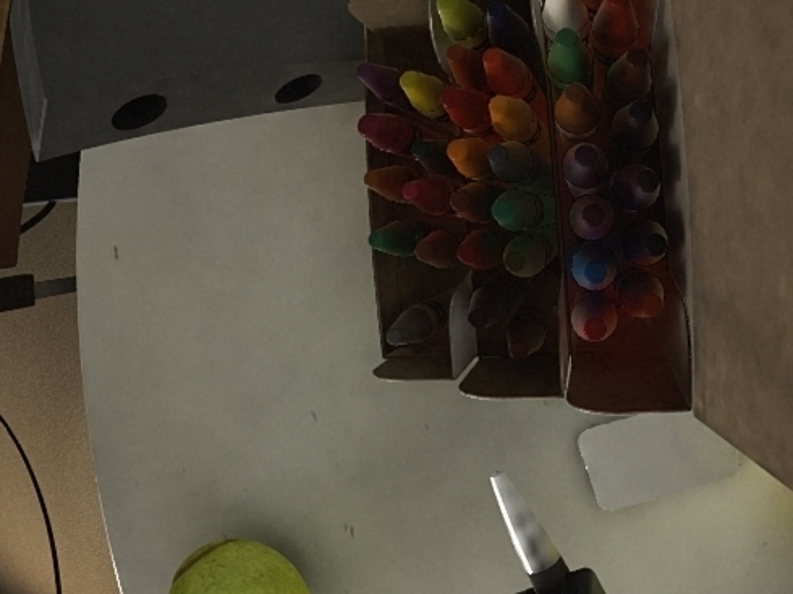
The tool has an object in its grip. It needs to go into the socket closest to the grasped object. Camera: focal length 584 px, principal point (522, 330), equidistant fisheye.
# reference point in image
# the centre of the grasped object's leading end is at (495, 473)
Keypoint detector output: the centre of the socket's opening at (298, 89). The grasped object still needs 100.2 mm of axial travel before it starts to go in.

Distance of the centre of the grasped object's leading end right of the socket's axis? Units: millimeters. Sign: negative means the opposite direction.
3.1
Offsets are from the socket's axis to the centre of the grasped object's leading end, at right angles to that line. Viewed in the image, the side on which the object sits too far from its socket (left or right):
Right
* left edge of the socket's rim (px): (275, 100)
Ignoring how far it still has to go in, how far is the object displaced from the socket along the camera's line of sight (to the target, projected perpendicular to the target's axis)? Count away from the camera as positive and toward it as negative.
-9.9 mm
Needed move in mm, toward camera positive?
-9.9 mm
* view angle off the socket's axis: 65°
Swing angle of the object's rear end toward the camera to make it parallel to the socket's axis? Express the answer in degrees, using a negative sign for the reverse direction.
0
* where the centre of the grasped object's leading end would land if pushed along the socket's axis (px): (304, 67)
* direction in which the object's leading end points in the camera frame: [-0.43, -0.90, -0.10]
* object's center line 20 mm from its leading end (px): (534, 545)
